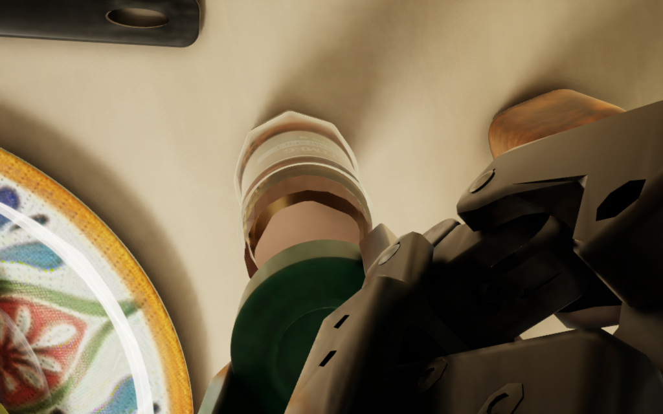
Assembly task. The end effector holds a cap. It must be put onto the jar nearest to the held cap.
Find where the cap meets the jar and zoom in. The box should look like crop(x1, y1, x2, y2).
crop(150, 124, 440, 414)
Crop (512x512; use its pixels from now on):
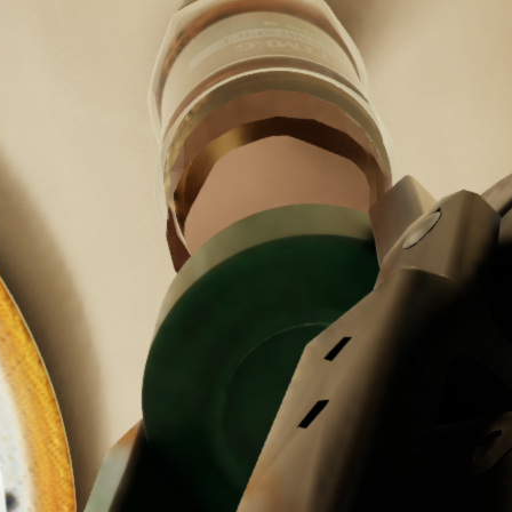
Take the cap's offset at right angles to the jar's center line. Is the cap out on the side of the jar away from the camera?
Yes
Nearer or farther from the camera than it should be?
farther
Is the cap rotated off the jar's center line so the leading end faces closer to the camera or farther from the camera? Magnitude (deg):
2 degrees farther
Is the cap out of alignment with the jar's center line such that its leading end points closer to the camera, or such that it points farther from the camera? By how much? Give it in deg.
2 degrees farther
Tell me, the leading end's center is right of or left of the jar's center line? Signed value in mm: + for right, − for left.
+0.6
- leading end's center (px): (308, 351)
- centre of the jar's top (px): (281, 231)
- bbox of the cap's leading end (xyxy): [152, 202, 461, 492]
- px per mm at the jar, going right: 6.6
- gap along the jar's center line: 33.0 mm
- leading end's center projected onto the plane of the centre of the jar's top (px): (291, 261)
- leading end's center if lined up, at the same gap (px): (297, 316)
